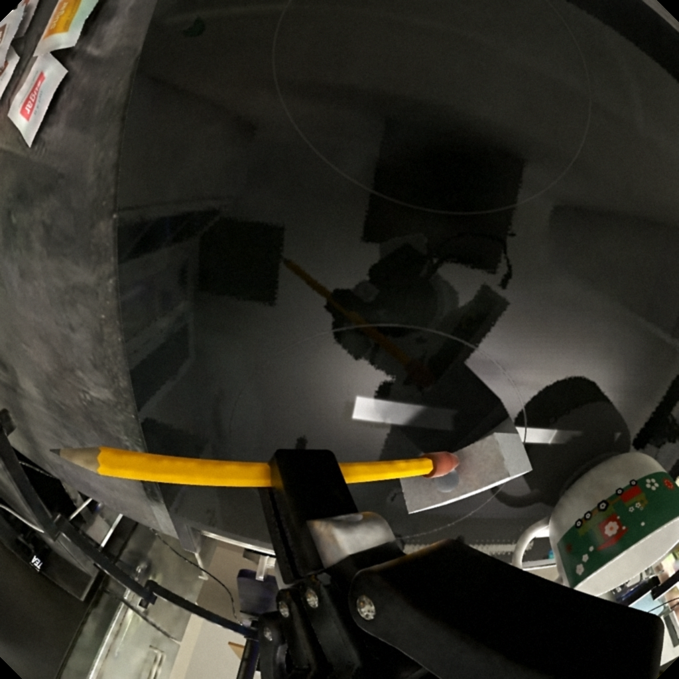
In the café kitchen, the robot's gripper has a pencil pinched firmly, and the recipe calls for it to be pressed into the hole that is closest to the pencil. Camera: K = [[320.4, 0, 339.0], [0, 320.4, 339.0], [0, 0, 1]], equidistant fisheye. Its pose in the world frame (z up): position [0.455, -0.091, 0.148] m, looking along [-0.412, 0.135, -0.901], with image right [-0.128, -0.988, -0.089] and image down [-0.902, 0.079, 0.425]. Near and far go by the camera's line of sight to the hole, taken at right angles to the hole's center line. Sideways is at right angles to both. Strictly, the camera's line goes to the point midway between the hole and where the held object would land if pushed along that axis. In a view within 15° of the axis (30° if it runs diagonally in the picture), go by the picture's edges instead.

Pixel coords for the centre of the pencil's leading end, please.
[453, 462]

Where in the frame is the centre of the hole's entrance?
[446, 480]

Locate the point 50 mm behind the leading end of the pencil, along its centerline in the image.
[384, 470]

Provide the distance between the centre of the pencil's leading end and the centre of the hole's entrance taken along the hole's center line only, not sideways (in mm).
1.5 mm

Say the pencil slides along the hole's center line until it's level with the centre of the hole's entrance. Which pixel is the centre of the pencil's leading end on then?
[454, 462]

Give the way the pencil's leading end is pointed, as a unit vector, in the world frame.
[-0.52, -0.70, -0.49]

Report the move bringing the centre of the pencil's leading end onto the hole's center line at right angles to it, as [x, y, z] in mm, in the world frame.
[-8.6, 4.3, 4.5]

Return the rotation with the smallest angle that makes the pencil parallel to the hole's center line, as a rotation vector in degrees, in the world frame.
[2, 1, -4]

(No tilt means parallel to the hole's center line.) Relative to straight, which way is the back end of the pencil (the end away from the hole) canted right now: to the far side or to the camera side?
Far side

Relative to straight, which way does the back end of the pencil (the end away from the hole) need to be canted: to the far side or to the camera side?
Camera side

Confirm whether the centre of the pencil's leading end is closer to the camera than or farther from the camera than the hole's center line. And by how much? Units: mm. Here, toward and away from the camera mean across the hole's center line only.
closer, 5.8 mm

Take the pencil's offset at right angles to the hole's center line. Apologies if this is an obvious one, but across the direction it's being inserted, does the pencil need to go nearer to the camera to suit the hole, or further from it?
further
